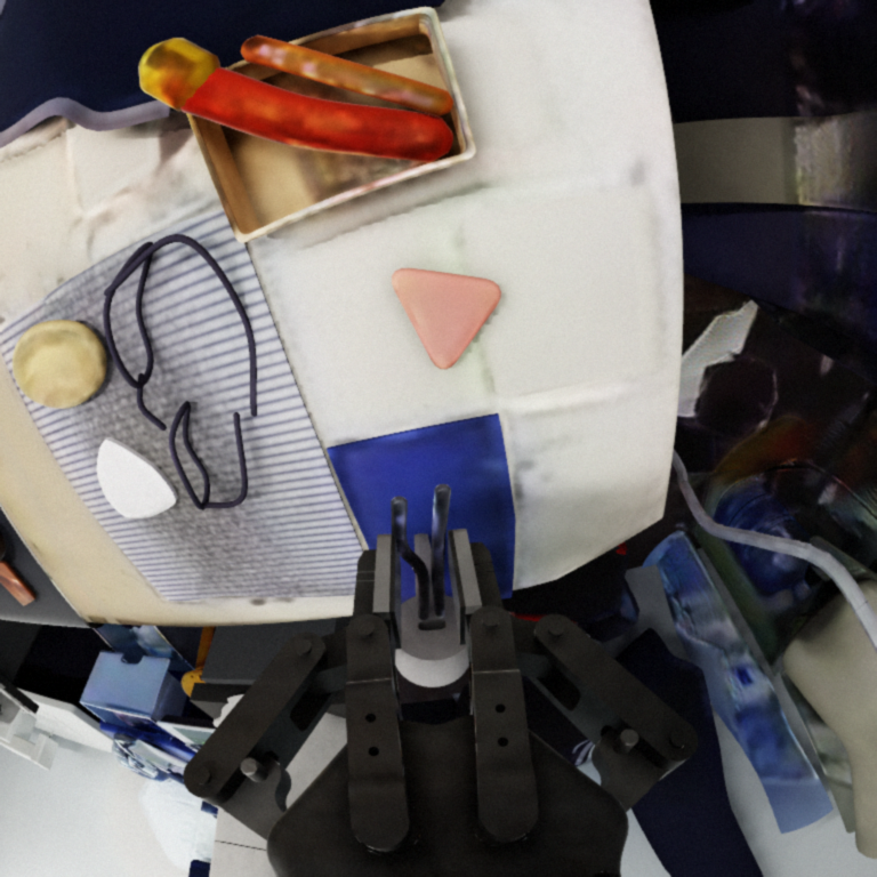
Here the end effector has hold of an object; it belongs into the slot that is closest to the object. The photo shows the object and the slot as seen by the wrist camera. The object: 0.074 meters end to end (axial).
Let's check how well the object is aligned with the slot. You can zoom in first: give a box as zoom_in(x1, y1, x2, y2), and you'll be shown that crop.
zoom_in(370, 540, 490, 660)
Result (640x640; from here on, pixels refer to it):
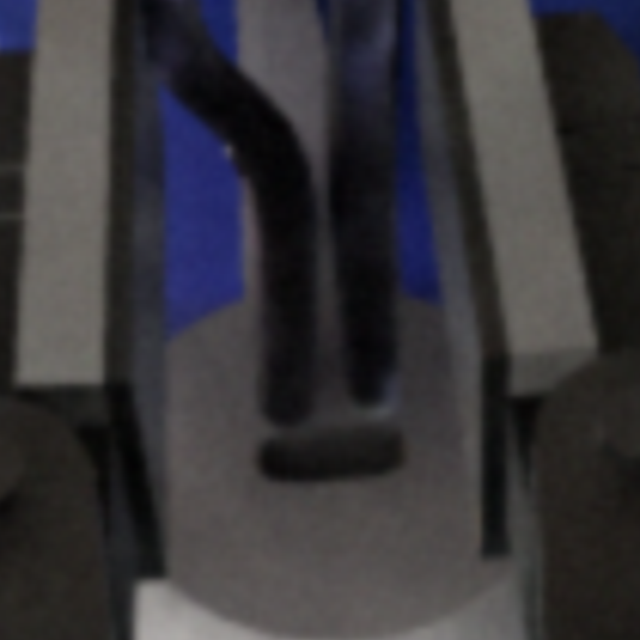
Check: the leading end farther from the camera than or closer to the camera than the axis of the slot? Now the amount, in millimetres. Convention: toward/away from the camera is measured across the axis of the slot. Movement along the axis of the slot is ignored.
Farther, 3 mm
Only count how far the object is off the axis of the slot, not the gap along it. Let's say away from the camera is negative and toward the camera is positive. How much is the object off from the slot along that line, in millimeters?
-3 mm
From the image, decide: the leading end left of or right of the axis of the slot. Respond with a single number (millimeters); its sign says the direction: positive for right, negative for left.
0
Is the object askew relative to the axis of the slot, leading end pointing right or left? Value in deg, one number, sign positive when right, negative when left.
0
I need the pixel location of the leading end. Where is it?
[331, 412]
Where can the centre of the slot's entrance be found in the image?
[332, 454]
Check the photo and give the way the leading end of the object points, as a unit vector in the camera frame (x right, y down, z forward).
[0.00, 0.85, 0.53]
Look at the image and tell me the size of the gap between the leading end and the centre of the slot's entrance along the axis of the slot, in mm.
2 mm
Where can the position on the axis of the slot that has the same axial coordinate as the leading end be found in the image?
[332, 442]
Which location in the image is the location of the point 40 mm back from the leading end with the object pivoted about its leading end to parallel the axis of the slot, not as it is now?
[331, 94]
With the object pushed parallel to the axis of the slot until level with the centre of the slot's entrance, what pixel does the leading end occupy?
[331, 424]
